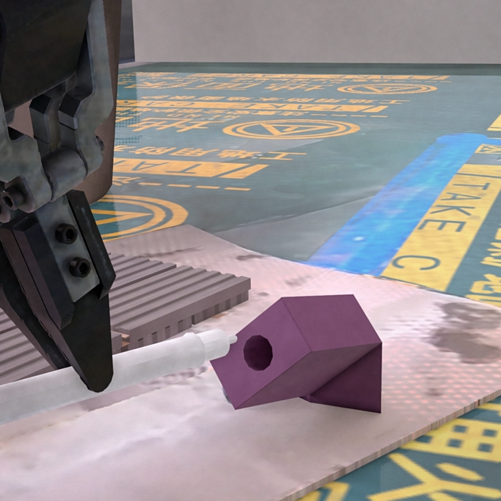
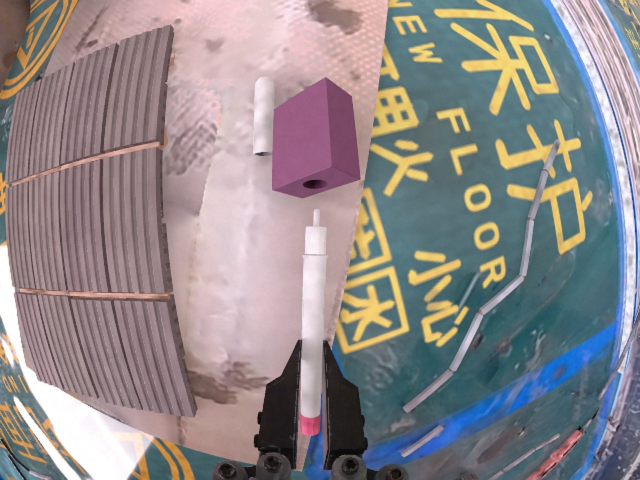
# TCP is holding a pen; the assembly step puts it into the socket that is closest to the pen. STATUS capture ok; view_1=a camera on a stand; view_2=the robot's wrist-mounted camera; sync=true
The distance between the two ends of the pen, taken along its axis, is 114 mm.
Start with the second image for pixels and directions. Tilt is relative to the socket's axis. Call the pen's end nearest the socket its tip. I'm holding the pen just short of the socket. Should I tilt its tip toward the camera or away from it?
Away from the camera.
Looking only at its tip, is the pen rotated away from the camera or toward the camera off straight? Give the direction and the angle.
Toward the camera, 8°
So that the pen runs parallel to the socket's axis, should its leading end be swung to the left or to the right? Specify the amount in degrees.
Left, 4°
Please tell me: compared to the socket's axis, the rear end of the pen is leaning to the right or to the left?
Left
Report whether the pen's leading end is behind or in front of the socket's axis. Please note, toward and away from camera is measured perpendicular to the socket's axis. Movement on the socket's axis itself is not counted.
In front
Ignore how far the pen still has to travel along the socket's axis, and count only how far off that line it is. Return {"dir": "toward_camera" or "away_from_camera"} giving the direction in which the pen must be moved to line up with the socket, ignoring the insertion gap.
{"dir": "away_from_camera"}
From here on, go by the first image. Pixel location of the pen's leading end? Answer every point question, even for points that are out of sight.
[235, 337]
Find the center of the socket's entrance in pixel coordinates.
[257, 353]
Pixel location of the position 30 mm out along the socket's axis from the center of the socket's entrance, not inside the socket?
[204, 359]
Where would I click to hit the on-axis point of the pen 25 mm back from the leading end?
[183, 352]
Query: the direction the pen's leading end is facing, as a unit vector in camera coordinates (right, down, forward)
[0.65, -0.12, 0.75]
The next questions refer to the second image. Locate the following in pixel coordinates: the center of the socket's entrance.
[315, 184]
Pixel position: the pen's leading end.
[316, 208]
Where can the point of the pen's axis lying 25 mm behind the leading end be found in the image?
[314, 263]
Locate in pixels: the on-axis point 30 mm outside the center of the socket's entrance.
[317, 244]
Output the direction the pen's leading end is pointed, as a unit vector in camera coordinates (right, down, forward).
[0.03, -1.00, 0.02]
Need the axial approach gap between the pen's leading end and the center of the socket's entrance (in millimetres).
14.3 mm
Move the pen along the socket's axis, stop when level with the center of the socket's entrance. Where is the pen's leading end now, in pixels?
[315, 179]
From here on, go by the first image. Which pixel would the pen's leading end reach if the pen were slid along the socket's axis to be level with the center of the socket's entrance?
[260, 335]
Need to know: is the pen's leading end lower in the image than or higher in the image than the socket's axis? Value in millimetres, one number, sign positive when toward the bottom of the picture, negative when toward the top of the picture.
-6.0
